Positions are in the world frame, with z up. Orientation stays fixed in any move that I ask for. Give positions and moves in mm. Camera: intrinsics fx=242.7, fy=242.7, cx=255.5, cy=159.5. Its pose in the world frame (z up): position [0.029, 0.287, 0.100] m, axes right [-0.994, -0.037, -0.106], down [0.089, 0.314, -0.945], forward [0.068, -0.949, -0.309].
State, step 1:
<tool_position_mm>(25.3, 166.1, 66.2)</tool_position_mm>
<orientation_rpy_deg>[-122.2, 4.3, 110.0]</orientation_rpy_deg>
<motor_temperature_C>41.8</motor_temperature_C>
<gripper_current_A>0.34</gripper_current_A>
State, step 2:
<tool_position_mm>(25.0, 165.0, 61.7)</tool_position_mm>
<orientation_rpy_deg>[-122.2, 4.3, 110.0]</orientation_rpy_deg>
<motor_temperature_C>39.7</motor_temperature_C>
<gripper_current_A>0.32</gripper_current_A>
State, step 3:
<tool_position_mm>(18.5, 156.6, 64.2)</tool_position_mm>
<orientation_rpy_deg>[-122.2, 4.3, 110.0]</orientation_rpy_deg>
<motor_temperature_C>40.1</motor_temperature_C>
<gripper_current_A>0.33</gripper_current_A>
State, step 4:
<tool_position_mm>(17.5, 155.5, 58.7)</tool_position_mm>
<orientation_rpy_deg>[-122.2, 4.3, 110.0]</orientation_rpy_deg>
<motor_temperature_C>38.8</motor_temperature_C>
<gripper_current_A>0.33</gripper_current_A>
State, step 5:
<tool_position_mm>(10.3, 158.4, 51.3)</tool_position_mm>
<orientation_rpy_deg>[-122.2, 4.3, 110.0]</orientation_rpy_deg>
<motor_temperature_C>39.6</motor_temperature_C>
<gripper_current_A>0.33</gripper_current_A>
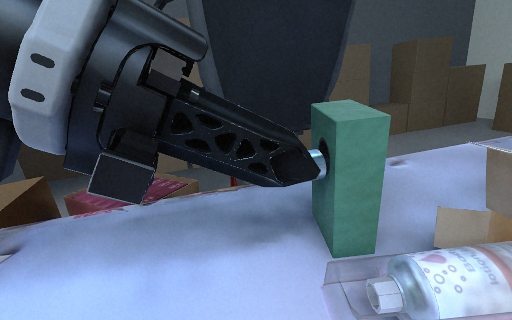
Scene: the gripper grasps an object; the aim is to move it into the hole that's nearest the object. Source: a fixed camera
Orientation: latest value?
[-122.2, 4.3, 110.0]
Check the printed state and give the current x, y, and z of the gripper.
(10.3, 158.4, 51.3)
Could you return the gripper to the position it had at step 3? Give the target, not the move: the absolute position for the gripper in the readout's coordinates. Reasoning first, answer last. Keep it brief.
Now at (10.3, 158.4, 51.3)
Move by (8.2, -1.8, 12.9)
x: 10.3 + 8.2 = 18.5
y: 158.4 - 1.8 = 156.6
z: 51.3 + 12.9 = 64.2
=> (18.5, 156.6, 64.2)
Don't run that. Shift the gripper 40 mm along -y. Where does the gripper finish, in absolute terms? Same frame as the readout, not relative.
(10.3, 118.4, 51.3)
